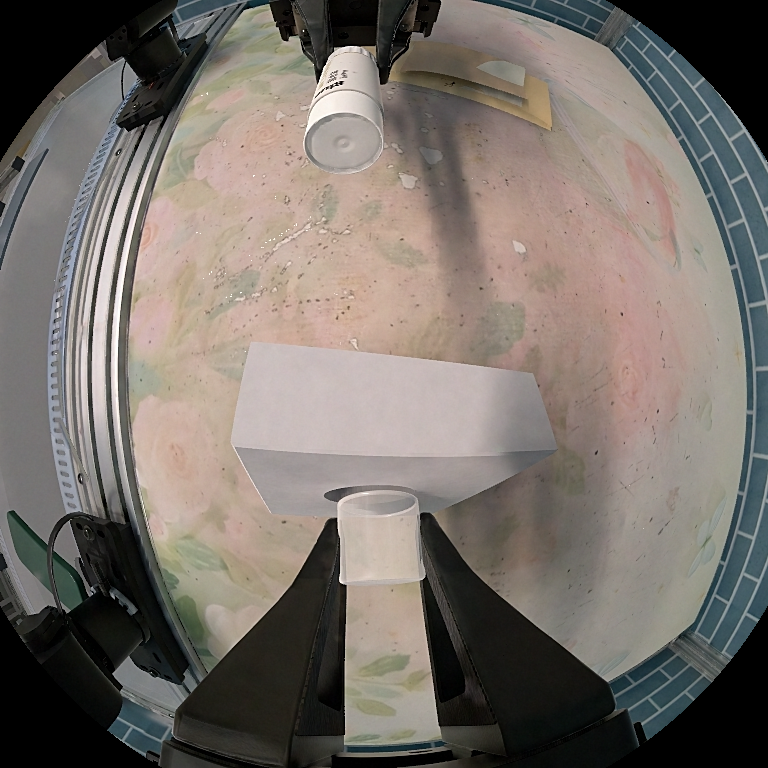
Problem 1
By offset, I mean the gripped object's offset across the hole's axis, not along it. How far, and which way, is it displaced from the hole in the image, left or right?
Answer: 2.5 mm right

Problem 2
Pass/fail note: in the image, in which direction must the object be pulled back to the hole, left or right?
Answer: Left

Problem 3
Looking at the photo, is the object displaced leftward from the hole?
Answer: No

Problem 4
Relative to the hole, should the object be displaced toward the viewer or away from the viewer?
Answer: Toward the viewer

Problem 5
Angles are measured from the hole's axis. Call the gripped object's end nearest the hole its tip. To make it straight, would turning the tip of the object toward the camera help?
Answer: Yes
